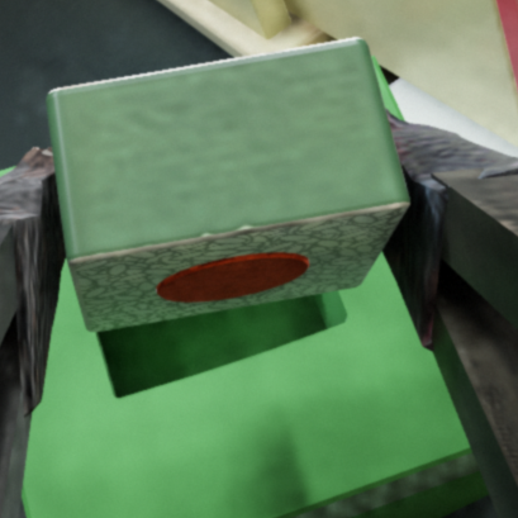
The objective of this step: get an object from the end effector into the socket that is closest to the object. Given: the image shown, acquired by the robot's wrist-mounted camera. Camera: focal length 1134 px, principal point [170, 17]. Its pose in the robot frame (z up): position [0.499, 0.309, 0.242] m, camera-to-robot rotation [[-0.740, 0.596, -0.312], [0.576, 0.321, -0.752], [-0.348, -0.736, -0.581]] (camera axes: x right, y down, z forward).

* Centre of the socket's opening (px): [210, 292]
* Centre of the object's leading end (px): [211, 233]
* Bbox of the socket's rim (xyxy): [75, 192, 350, 402]
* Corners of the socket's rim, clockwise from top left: [75, 263], [298, 192], [350, 322], [115, 402]
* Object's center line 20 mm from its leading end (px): [214, 190]
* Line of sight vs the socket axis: 16.1 degrees
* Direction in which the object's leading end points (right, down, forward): [0.01, 0.43, 0.90]
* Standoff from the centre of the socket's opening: 29.5 mm
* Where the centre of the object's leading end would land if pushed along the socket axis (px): [211, 294]
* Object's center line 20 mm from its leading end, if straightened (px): [210, 179]
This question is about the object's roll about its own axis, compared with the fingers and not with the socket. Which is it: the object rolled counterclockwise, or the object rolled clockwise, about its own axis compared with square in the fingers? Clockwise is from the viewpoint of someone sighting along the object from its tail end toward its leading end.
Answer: Counterclockwise
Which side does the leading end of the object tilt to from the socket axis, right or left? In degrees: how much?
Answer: 1.3 degrees left
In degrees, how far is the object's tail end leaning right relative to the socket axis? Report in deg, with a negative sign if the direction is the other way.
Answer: 1.3
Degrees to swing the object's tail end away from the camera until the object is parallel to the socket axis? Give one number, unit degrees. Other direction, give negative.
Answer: 4.1
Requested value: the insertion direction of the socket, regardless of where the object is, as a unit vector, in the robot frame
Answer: [0.00, -0.47, -0.88]
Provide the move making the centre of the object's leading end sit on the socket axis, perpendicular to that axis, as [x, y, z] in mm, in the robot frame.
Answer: [-0.1, -0.3, 0.1]
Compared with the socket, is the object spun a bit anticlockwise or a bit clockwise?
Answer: clockwise
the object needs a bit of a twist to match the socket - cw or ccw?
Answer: ccw
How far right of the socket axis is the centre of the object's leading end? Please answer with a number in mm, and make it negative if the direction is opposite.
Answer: 0.1
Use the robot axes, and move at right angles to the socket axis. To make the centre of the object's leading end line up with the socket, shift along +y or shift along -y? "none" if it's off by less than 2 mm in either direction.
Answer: none
